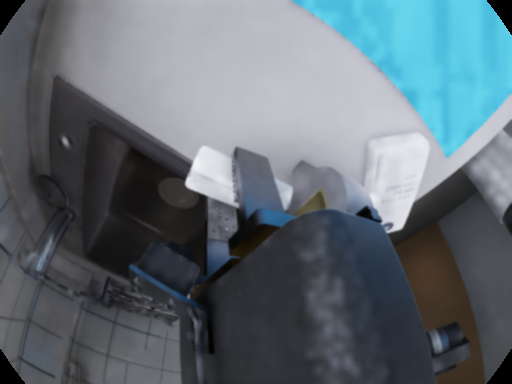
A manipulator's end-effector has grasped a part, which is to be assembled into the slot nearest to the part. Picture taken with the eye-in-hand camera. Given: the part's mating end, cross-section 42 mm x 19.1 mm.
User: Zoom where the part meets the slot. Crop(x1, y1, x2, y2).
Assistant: crop(180, 90, 380, 290)
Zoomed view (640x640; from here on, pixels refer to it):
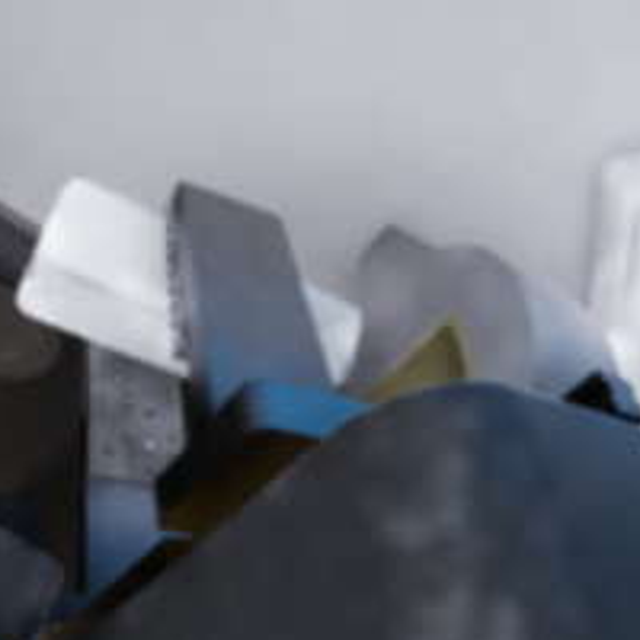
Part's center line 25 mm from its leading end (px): (221, 325)
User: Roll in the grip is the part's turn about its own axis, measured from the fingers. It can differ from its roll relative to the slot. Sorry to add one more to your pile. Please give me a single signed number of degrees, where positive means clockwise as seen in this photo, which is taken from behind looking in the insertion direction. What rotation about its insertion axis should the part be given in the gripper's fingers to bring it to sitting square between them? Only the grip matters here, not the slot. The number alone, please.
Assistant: -26
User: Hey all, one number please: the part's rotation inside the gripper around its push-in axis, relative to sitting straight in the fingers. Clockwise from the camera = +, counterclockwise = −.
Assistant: 26°
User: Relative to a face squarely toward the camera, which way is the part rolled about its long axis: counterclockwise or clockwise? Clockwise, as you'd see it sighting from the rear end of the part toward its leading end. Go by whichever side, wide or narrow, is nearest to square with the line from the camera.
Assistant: Counterclockwise
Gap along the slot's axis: 25.7 mm
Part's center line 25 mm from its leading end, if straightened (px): (220, 327)
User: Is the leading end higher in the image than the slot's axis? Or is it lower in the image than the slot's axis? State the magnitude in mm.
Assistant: Higher, 0.2 mm
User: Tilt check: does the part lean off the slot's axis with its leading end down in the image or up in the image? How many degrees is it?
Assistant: Down, 1°
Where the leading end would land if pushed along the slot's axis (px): (397, 398)
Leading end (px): (313, 365)
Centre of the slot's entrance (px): (401, 401)
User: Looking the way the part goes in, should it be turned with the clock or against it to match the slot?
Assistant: Against it
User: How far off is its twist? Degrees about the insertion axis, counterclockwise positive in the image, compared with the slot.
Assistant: -26
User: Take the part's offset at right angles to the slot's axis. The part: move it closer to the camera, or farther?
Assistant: Closer
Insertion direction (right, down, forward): [0.88, 0.36, 0.32]
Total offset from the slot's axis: 2.3 mm
